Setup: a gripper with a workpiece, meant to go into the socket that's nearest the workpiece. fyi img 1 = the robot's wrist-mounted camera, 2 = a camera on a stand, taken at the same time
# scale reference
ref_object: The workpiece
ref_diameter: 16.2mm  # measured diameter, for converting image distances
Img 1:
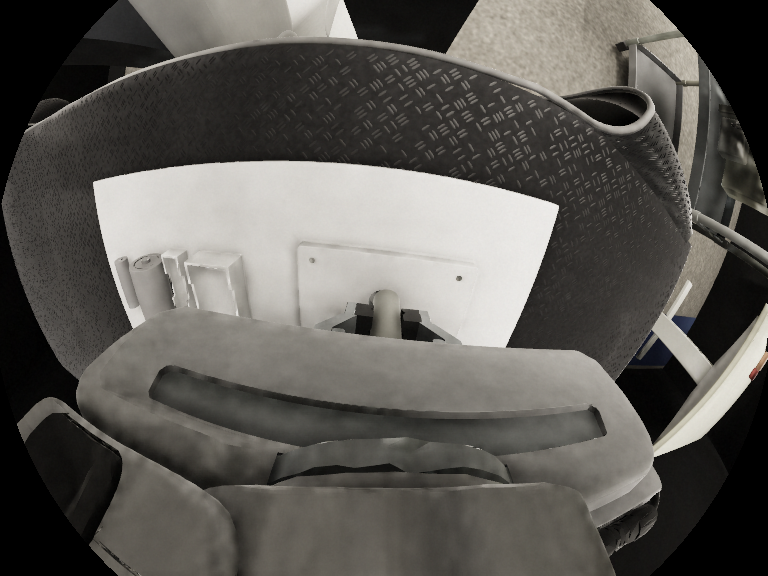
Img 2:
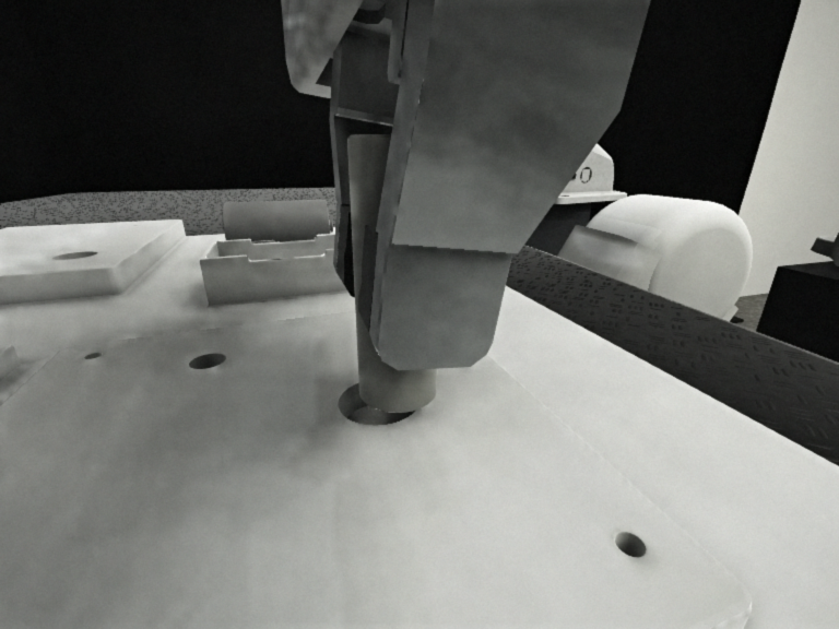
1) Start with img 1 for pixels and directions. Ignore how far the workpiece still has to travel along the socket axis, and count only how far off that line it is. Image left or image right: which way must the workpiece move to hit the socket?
Image left

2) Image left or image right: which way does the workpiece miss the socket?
Image right

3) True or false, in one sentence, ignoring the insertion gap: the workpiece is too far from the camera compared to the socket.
False, it is not too far from the camera.
